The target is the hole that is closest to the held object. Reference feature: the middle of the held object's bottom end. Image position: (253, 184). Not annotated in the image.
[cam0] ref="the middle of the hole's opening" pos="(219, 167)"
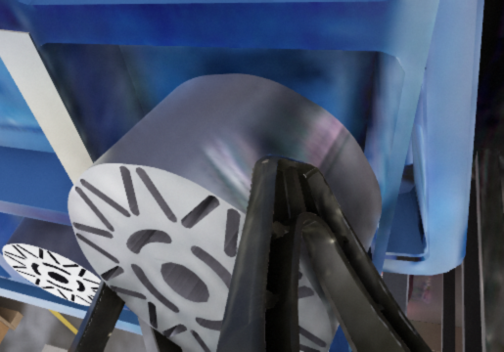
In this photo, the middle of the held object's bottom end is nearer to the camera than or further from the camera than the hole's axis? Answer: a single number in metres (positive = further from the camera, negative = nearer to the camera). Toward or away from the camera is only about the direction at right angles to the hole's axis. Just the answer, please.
-0.015

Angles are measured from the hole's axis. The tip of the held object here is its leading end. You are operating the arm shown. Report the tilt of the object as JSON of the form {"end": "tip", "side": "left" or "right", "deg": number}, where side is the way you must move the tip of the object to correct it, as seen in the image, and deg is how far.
{"end": "tip", "side": "left", "deg": 13}

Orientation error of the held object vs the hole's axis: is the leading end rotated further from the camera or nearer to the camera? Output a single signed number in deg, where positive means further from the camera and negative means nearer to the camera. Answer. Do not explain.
6

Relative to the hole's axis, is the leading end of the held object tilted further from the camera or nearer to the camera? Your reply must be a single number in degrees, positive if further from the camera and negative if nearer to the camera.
6

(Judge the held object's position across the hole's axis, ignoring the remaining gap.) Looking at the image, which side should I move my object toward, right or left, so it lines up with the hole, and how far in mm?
Left, 12 mm

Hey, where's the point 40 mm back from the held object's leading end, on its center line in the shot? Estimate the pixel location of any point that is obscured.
(185, 281)

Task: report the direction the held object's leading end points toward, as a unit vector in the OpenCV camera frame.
[0.51, -0.60, 0.61]

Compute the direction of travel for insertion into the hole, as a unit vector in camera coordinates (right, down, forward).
[0.32, -0.75, 0.57]

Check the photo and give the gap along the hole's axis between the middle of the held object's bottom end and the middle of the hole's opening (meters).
0.013 m

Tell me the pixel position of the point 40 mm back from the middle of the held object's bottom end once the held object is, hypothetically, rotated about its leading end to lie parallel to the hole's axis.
(215, 303)

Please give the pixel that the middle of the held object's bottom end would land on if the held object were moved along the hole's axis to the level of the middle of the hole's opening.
(263, 153)
